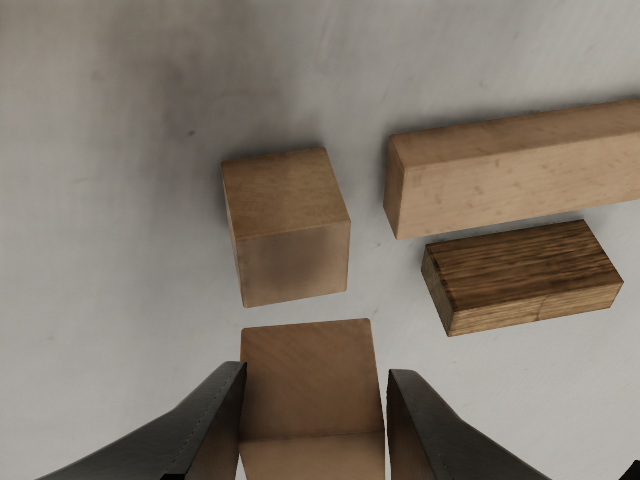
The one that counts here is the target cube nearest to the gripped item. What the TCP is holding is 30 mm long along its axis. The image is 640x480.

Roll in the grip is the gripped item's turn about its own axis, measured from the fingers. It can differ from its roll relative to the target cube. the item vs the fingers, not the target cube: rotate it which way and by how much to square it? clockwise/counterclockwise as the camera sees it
clockwise, 5°
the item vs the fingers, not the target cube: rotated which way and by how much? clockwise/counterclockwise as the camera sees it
counterclockwise, 5°
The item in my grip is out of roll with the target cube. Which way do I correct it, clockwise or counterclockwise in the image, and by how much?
Clockwise, by 4°.
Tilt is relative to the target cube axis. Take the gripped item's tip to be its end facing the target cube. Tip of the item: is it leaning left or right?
Right.
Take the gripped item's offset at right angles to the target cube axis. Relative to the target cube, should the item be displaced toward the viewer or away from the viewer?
Toward the viewer
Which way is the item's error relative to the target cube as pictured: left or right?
Left
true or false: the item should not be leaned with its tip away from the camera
true
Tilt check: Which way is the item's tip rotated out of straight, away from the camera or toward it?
The tip is rotated 7° away from the camera.
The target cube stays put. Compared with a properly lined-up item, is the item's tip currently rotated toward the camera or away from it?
The tip is rotated 7° away from the camera.
